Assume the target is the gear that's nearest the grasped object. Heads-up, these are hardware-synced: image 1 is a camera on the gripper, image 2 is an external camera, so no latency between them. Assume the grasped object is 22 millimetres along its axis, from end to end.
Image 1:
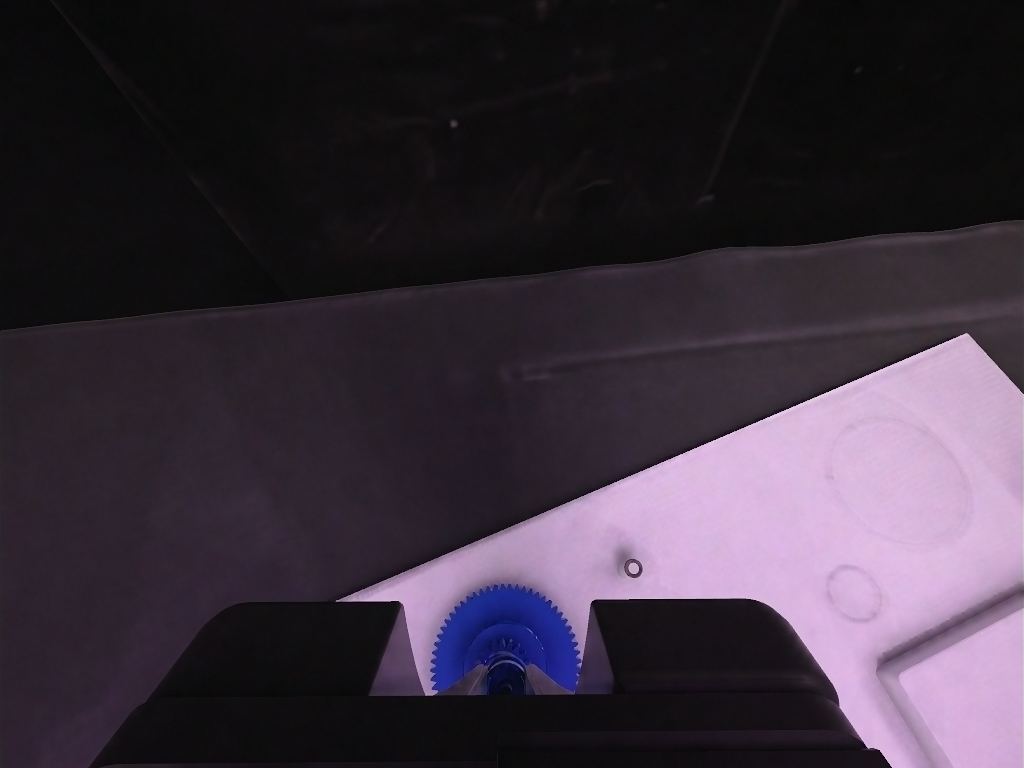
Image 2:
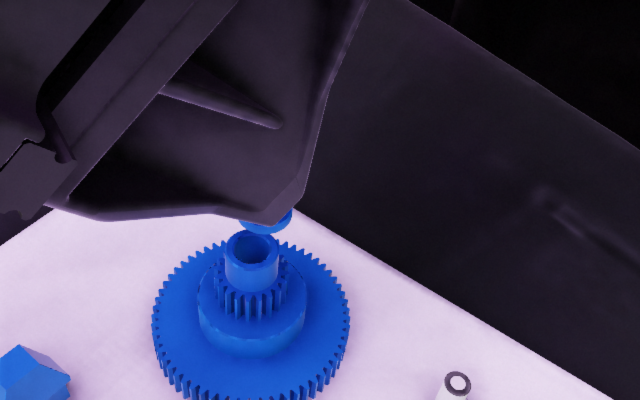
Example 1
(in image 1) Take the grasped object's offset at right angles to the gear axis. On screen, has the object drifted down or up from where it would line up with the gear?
Up

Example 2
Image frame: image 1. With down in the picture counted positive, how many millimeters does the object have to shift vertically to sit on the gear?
2.1 mm

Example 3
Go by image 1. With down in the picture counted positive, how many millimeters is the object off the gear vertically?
-2.1 mm

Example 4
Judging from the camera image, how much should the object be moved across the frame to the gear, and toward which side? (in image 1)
2.6 mm toward the left

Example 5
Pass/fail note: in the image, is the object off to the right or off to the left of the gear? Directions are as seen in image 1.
Off to the right
